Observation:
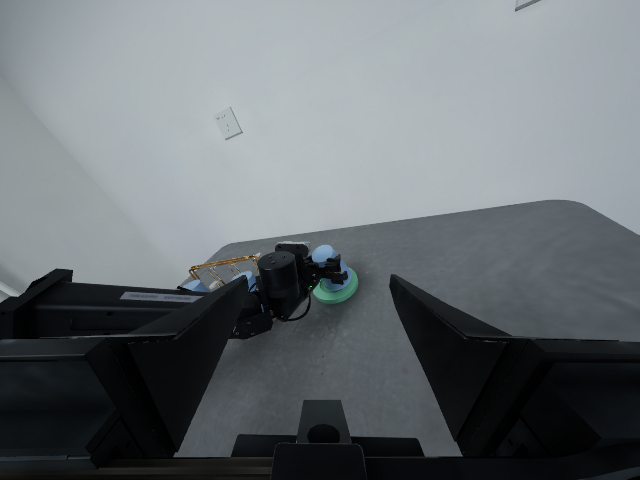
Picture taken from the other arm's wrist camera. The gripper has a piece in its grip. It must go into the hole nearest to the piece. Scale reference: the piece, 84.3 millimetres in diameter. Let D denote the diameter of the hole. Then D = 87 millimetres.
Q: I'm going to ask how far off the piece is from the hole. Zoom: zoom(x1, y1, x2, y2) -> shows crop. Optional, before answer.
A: zoom(290, 240, 390, 340)
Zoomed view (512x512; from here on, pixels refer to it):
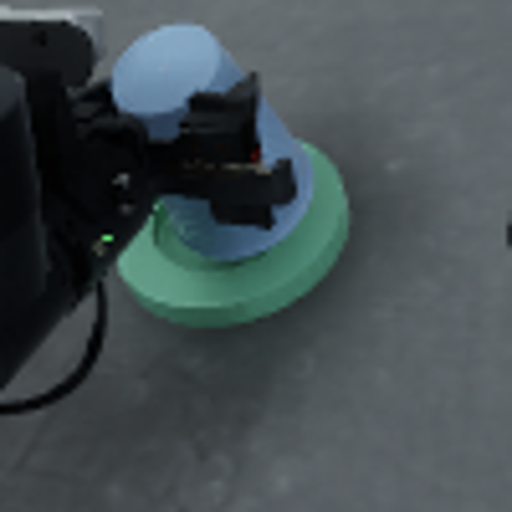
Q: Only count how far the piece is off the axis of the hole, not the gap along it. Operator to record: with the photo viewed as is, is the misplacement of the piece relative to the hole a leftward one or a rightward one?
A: Rightward
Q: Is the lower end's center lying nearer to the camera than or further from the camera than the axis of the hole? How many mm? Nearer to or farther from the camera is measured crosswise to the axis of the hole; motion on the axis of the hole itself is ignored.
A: Can't tell exactly from this view: somewhere between 12 mm nearer and 6 mm further. I'd look again from closer, or from another side.
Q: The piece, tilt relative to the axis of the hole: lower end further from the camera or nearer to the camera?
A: further
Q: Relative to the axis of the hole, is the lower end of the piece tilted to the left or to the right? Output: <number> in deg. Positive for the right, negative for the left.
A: 7
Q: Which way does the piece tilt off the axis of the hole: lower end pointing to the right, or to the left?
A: right
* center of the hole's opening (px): (224, 211)
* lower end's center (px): (240, 191)
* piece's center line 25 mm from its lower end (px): (224, 165)
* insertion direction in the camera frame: [0.31, 0.82, 0.48]
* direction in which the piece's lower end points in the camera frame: [0.39, 0.68, 0.62]
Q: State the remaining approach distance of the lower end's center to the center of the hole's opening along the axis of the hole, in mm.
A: Can't tell exactly from this far: probably 0 to 46 mm. A closer look would help.
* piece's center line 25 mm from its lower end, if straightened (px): (227, 157)
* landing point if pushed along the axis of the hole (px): (248, 213)
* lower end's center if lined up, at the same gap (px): (216, 190)
